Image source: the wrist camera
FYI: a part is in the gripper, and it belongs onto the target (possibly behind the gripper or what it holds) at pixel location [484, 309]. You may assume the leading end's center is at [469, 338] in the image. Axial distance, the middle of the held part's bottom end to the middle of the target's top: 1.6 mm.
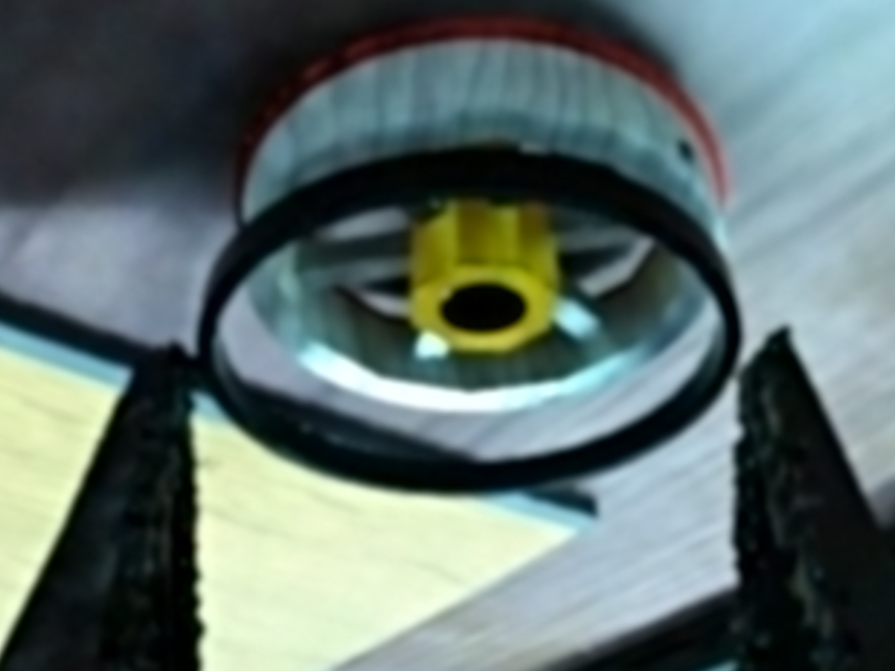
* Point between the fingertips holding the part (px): [470, 357]
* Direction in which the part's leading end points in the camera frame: [-0.05, -0.81, 0.59]
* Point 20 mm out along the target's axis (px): [489, 441]
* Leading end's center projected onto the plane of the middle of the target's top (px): [469, 328]
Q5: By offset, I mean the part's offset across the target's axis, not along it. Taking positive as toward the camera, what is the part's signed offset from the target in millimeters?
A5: -4.3 mm
